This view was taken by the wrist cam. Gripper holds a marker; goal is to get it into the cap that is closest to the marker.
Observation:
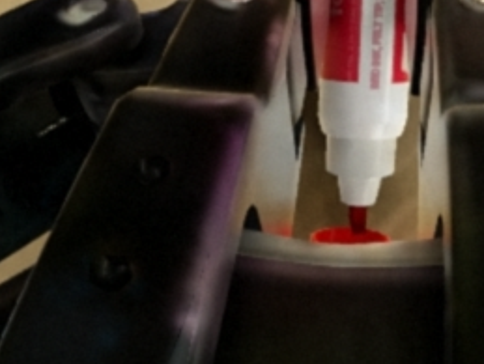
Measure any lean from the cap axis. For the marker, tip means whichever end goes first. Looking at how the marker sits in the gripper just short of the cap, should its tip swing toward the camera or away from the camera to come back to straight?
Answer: Its tip should swing 3° toward the camera.

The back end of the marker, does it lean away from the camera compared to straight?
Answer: No

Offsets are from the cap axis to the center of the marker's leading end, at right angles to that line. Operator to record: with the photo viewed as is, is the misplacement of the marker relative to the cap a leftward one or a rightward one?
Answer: Rightward
